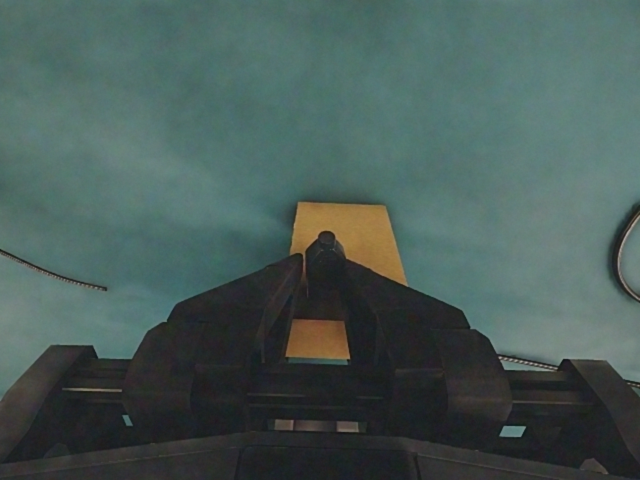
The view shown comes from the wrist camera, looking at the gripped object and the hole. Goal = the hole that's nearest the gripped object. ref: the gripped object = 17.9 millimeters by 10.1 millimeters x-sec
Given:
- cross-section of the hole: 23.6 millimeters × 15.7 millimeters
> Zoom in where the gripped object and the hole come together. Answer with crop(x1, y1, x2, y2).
crop(250, 190, 370, 310)
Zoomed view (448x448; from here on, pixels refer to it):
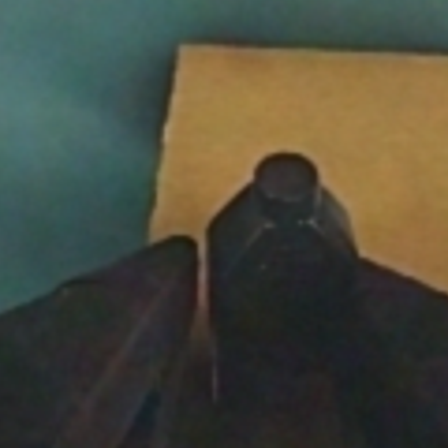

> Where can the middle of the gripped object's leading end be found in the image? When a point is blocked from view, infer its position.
(276, 350)

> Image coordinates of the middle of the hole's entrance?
(298, 372)

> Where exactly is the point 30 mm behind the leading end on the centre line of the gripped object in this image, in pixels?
(285, 205)

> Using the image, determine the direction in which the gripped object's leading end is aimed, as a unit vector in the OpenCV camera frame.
[-0.02, 0.66, 0.75]

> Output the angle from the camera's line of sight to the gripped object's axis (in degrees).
34 degrees

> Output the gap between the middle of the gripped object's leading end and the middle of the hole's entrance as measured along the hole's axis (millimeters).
4 mm

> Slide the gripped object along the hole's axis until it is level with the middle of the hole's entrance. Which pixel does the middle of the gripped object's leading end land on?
(275, 369)

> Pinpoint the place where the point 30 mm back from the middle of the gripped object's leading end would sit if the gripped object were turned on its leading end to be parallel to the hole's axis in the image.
(286, 166)

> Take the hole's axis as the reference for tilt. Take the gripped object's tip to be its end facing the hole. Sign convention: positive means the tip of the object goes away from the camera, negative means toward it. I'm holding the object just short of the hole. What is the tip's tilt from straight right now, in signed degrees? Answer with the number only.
13

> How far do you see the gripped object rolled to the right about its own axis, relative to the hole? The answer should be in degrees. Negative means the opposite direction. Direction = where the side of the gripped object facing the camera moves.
11

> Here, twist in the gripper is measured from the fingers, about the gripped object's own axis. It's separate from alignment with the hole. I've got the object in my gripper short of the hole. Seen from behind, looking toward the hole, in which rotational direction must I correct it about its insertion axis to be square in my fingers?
Clockwise
